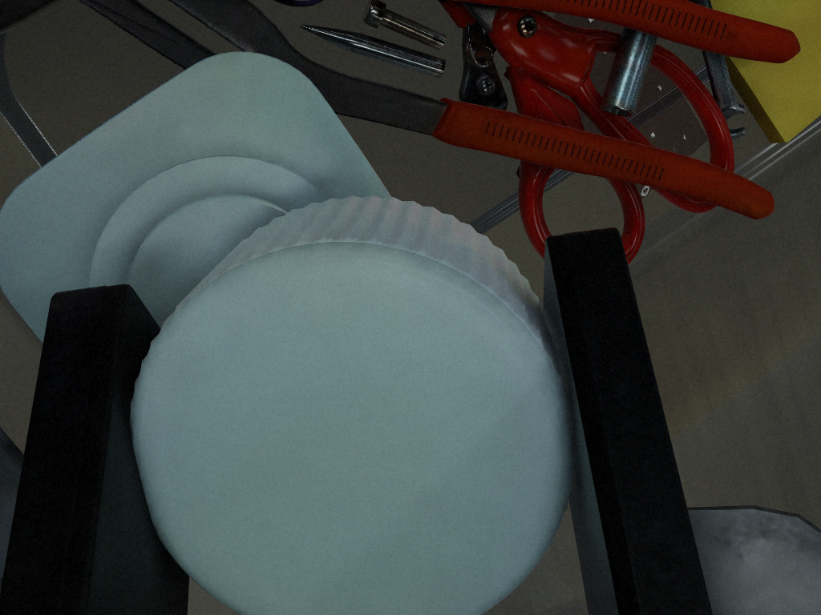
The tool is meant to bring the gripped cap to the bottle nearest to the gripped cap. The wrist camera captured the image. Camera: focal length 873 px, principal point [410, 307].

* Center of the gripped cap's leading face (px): [370, 378]
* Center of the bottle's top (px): [235, 308]
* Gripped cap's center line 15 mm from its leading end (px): [354, 437]
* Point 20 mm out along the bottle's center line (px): [244, 344]
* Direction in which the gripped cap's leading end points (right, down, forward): [0.05, -0.29, 0.96]
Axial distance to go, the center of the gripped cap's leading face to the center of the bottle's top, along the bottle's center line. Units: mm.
Unclear when looking along the axis: probably 20 to 33 mm. A side view would help.
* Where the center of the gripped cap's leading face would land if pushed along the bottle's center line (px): [337, 332]
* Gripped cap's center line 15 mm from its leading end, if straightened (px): [401, 421]
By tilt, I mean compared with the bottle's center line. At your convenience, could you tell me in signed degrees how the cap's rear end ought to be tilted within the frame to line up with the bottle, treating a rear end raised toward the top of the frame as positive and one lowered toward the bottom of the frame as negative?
+5°
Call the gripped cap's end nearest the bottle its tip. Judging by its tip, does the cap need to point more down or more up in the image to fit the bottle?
down
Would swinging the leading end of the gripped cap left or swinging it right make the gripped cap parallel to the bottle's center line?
Left
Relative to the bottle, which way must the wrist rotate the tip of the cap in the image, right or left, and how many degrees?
Left, 17 degrees
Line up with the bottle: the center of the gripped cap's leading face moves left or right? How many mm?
13.4 mm left
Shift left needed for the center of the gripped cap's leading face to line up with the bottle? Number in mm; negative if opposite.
13.4
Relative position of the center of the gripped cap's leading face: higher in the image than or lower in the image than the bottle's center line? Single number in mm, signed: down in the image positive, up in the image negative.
3.9
